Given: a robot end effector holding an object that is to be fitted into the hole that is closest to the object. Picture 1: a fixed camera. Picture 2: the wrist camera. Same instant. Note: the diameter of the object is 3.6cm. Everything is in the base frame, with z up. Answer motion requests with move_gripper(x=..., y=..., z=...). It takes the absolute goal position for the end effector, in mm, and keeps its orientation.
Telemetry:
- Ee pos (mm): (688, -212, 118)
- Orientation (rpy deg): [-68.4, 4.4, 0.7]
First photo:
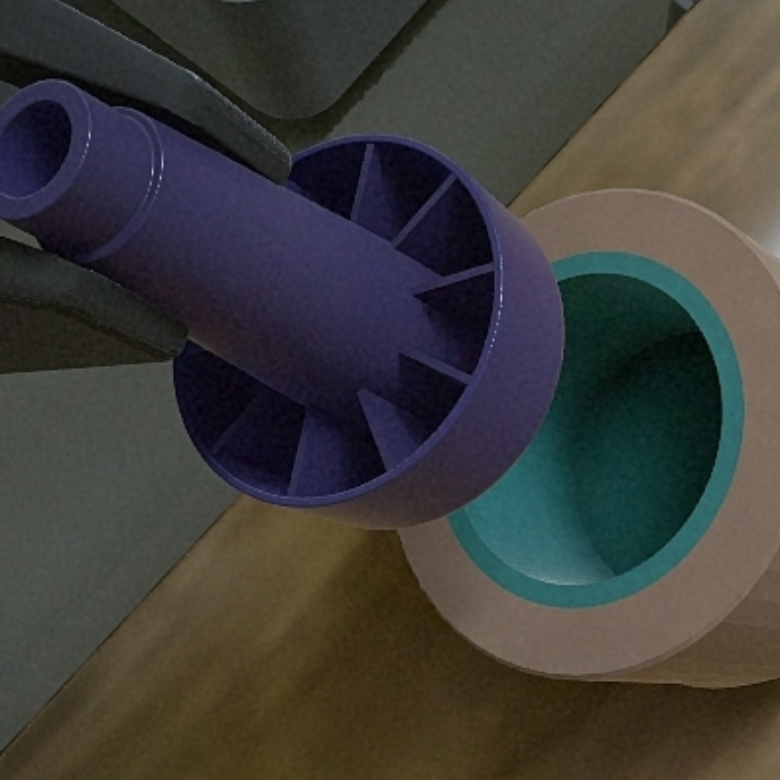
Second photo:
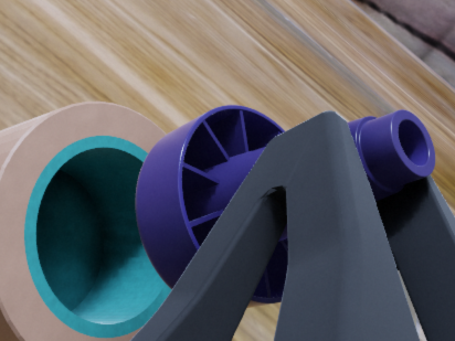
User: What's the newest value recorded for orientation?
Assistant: [-68.4, 4.4, 0.7]
